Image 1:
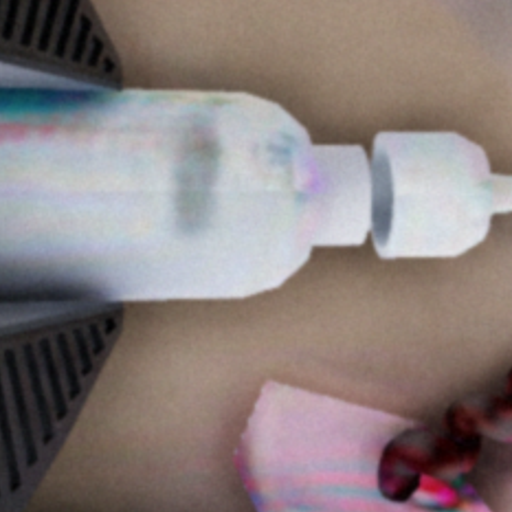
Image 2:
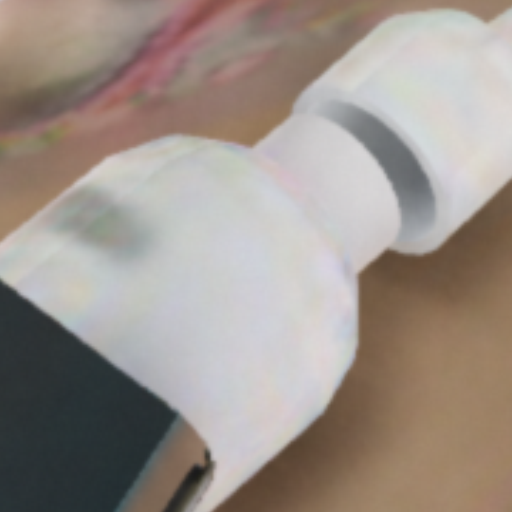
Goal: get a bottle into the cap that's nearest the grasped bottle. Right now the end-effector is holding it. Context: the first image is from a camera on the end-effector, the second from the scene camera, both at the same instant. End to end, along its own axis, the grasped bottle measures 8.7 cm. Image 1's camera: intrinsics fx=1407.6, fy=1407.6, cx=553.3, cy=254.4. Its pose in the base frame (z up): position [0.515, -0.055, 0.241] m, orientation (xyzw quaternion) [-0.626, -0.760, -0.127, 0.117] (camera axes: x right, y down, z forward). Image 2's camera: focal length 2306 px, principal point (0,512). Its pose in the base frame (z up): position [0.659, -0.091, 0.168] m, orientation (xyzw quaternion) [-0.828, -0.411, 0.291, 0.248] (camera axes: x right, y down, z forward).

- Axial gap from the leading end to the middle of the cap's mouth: 3.9 mm
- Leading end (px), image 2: (338,182)
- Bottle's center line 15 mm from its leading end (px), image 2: (229,273)
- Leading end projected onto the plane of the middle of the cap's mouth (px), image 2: (364,158)
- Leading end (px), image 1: (358,195)
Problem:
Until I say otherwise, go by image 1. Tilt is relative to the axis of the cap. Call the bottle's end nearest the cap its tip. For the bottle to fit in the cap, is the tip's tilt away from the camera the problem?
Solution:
Yes
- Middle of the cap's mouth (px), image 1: (381,195)
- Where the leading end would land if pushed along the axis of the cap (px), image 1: (383,194)
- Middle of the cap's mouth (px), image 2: (368,172)
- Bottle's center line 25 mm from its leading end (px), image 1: (195,195)
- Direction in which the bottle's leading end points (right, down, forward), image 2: [0.72, -0.61, 0.33]
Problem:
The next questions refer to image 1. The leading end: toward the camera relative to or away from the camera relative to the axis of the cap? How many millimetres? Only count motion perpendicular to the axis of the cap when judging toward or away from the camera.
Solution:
1.6 mm toward
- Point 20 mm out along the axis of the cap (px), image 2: (228,298)
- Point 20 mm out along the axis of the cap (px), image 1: (253,196)
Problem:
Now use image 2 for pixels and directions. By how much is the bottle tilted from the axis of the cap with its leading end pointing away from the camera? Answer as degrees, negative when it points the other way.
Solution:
1
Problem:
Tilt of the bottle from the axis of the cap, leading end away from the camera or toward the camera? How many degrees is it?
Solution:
1° away
